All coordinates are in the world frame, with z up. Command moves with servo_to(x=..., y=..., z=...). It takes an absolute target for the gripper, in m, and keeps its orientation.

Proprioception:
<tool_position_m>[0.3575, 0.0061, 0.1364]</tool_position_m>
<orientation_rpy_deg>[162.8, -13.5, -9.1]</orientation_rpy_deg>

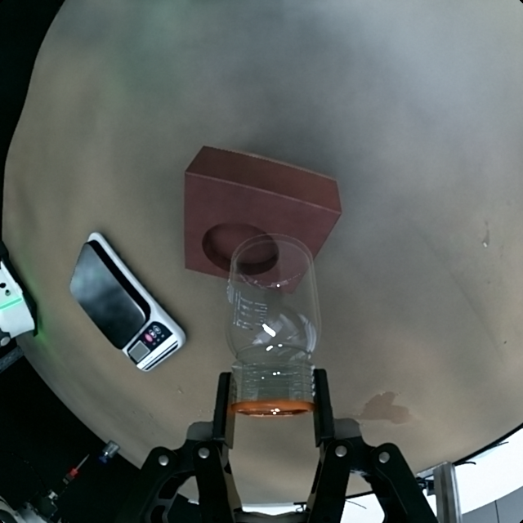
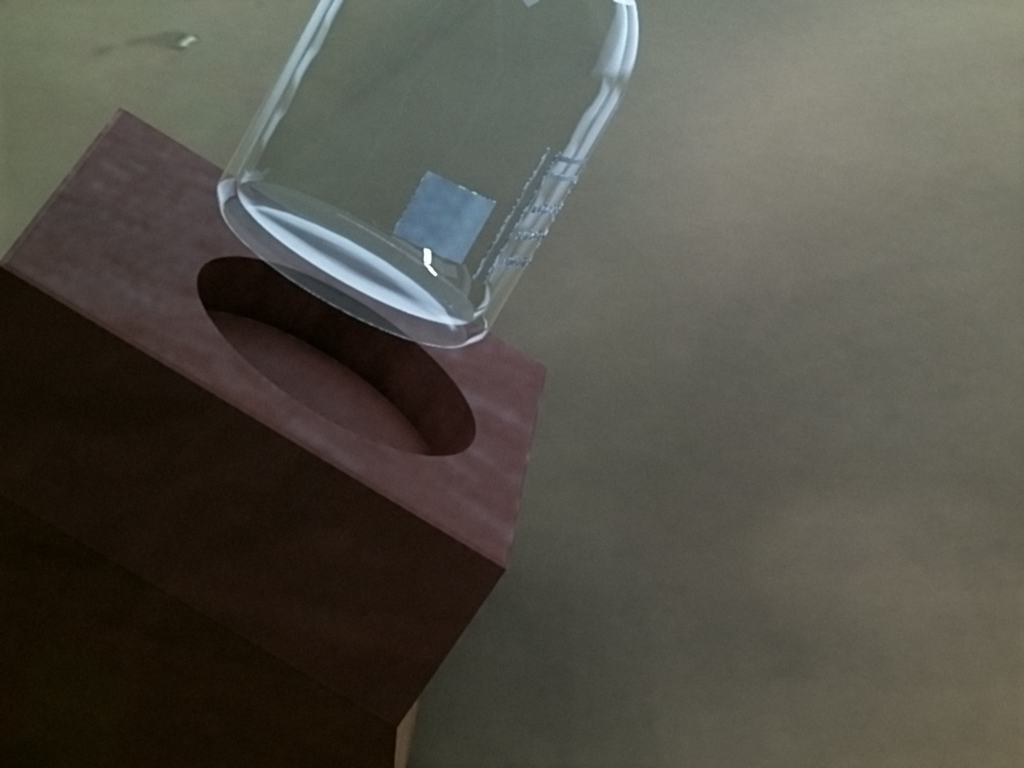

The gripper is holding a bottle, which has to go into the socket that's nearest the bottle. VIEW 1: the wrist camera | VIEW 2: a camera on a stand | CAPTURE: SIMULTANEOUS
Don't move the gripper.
servo_to(x=0.3575, y=0.0061, z=0.1364)
